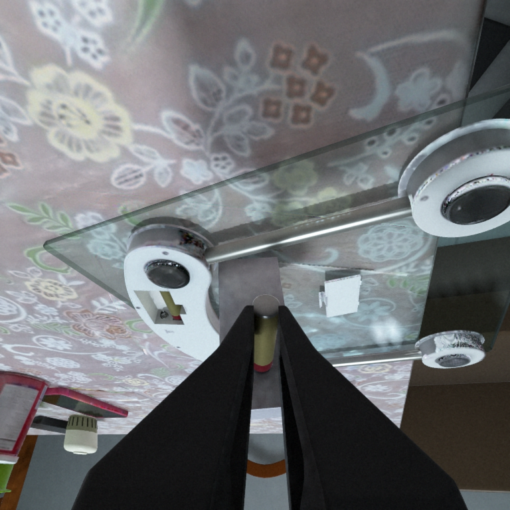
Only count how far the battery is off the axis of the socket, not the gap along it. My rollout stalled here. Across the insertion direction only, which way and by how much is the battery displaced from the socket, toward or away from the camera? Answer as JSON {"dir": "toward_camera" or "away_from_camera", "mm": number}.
{"dir": "toward_camera", "mm": 2.3}
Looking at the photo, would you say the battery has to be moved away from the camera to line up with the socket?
Yes
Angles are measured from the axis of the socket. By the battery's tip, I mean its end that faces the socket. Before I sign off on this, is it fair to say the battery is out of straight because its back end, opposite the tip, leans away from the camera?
Yes
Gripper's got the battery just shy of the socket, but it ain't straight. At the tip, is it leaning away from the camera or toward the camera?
Toward
